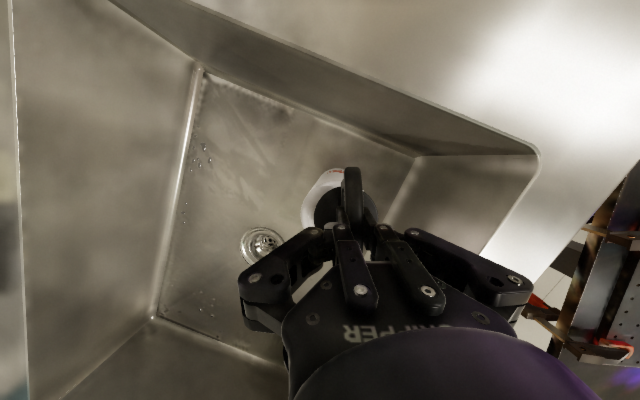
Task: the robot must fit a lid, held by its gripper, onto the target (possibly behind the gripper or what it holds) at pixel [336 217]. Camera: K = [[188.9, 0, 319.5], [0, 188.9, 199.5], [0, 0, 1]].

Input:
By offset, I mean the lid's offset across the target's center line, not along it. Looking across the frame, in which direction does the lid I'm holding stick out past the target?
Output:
To the right.
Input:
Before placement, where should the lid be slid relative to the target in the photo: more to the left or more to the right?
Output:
It should be slid more to the left.
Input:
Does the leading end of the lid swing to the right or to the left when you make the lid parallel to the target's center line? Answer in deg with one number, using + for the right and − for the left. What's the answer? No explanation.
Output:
7
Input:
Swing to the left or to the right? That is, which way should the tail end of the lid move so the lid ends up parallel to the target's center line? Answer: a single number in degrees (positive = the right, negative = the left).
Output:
-7
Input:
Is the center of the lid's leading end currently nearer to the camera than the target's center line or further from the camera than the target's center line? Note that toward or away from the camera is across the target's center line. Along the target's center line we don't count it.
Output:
nearer
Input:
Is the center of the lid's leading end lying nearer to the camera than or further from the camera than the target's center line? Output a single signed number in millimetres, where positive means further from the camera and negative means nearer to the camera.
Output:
-4.8
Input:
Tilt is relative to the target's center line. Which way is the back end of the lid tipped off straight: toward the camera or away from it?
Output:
The back end is tipped toward the camera.
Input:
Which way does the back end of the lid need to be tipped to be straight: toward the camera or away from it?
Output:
The back end needs to be tipped away from the camera.
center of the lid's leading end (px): x=343, y=217
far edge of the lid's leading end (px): x=345, y=247
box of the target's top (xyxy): [301, 183, 371, 248]
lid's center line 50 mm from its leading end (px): x=351, y=219
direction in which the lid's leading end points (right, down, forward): [-0.02, 0.05, 1.00]
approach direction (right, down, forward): [0.09, -0.24, 0.97]
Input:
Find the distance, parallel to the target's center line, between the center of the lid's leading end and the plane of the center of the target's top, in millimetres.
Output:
Unclear at this size: roughly 0 to 16 mm. A closer look would help.
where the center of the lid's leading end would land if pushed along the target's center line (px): x=343, y=214
